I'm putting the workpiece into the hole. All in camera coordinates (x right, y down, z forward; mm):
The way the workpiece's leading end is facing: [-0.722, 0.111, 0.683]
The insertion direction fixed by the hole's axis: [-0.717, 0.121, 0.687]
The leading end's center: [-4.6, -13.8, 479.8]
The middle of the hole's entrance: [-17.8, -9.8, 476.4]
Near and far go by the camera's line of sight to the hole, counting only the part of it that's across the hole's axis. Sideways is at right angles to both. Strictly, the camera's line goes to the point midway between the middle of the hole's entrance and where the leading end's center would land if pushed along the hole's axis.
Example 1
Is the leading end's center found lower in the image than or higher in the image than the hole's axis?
higher
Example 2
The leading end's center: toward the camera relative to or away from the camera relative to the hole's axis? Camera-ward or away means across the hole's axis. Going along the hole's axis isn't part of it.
away
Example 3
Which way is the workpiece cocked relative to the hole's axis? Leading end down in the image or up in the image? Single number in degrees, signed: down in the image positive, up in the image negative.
-0.6
